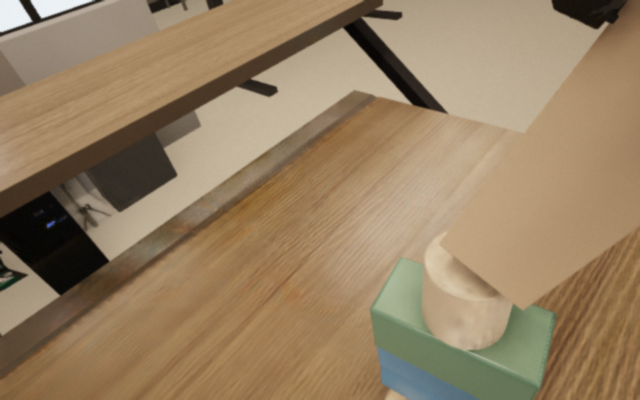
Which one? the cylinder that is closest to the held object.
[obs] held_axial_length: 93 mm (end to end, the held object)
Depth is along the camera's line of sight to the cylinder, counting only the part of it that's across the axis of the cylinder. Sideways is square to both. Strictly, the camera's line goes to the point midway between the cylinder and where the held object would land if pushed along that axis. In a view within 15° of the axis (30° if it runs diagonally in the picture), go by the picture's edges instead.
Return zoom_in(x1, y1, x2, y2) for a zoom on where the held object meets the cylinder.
zoom_in(290, 50, 640, 400)
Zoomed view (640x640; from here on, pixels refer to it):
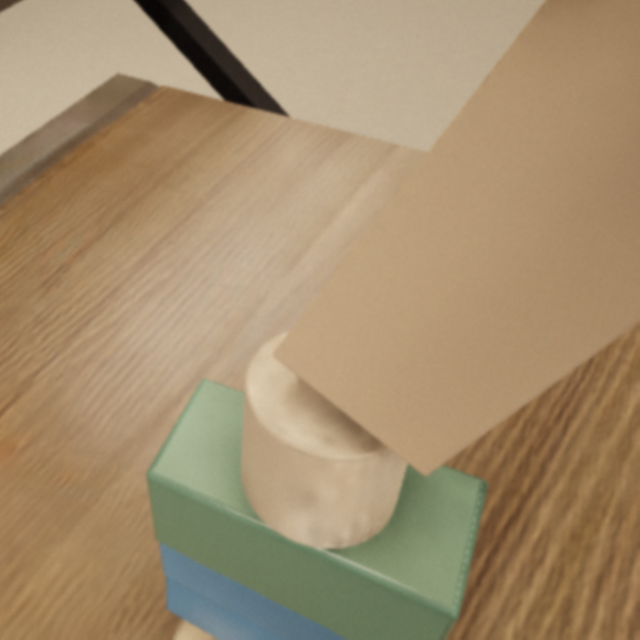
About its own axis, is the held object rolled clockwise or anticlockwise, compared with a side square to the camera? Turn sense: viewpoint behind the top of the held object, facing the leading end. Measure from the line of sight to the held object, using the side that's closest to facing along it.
Anticlockwise
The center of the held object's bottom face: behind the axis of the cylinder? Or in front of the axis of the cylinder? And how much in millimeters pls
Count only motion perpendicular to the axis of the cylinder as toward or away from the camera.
In front, 4 mm
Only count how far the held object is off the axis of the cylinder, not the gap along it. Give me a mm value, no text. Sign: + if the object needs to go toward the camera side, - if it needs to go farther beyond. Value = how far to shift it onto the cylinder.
-4
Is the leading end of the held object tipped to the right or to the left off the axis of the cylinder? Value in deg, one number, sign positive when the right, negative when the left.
-20
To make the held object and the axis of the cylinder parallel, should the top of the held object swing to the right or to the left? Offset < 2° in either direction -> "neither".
Left
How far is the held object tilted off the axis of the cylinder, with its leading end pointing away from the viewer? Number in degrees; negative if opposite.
3
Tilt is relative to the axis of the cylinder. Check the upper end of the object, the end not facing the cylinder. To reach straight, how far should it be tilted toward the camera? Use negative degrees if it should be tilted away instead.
-3°
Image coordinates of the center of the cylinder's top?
(330, 384)
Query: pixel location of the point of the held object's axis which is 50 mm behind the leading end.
(614, 145)
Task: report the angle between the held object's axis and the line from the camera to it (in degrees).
43°
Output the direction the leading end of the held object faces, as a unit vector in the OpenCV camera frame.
[-0.14, 0.60, 0.79]
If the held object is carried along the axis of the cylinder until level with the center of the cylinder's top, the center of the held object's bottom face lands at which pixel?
(364, 409)
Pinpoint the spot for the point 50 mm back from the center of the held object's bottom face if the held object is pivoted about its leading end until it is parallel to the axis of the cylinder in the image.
(432, 96)
